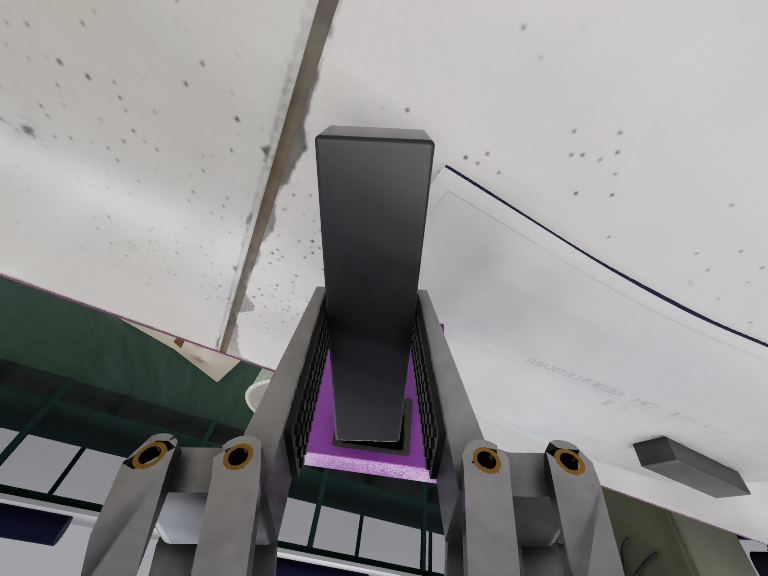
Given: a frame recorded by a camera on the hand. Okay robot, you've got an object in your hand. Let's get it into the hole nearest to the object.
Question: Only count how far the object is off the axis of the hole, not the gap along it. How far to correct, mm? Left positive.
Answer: -3 mm
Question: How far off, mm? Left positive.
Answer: 3 mm
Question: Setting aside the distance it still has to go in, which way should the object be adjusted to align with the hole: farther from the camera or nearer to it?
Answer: Farther
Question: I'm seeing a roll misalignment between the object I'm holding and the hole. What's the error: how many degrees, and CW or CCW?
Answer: 5.9° CCW
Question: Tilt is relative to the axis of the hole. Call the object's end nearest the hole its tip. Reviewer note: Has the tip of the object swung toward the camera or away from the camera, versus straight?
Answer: The tip has swung 12.5° toward the camera.
